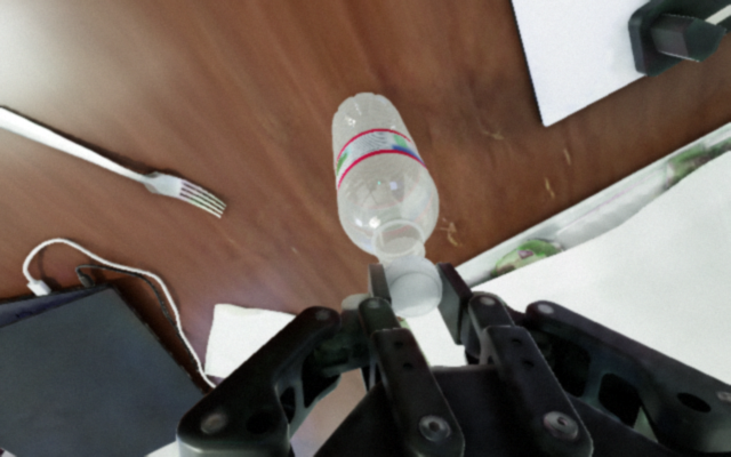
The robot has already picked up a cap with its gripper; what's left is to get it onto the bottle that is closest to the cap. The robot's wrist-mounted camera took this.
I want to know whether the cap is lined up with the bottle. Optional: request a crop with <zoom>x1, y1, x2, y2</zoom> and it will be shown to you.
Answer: <zoom>330, 210, 460, 340</zoom>
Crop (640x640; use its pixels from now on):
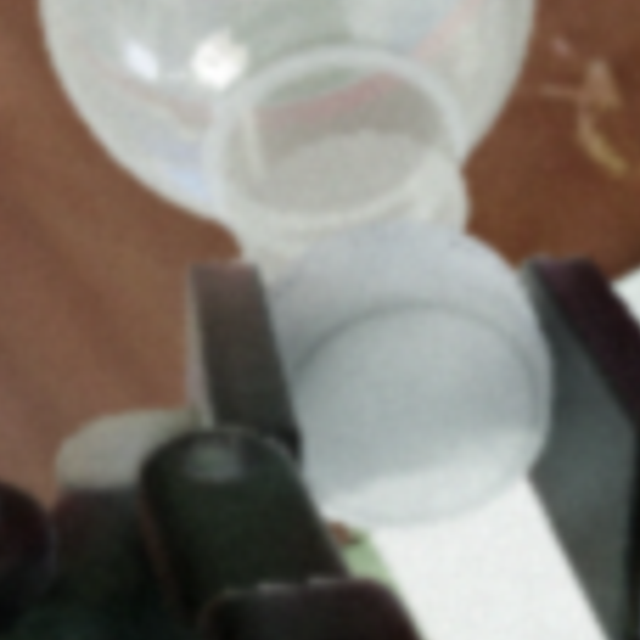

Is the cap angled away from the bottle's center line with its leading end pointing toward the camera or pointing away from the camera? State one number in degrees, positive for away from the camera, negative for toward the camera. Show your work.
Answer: If it were straight, the cap would be seen about 47° from end-on
It's seen about 33° from end-on
Its tail end leans 47 - 33 = 14° toward the camera, so its leading end points away from the camera
So: 14

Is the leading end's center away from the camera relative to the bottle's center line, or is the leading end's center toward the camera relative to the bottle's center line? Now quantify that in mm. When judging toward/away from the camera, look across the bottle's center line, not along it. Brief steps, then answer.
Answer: Leading end at (389, 349), bottle at (353, 223)
Gap along the axis ≈ 16.8 mm
Pushed straight on, it lands at (357, 236)
Its miss has a component of 14.0 px away from the camera
Scale that way ≈ 6.97 px/mm
Offset = 14.0 / 6.97 = 2.0 mm
So: 2.0 mm away

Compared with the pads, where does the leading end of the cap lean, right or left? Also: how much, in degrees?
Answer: 0°

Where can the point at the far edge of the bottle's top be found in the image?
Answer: (375, 304)

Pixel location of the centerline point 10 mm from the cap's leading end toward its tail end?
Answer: (406, 405)

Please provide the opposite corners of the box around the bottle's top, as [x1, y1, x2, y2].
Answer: [237, 130, 467, 308]

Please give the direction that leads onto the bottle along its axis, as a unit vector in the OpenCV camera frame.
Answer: [-0.10, -0.59, 0.80]

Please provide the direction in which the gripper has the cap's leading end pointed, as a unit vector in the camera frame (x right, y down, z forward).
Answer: [-0.05, -0.39, 0.92]

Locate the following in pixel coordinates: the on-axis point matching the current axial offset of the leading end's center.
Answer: (384, 335)

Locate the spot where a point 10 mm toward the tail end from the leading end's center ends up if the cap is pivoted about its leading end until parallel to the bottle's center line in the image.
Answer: (410, 425)
